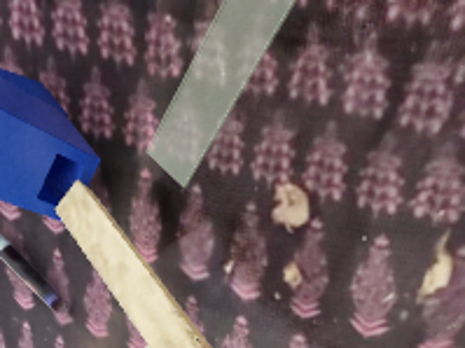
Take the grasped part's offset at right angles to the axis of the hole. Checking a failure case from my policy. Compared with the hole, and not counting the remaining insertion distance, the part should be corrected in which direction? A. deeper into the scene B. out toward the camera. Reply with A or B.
B
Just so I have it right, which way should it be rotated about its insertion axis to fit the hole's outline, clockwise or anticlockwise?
Anticlockwise
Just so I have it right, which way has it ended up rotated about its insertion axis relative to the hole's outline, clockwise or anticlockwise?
Clockwise
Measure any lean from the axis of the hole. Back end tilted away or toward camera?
toward
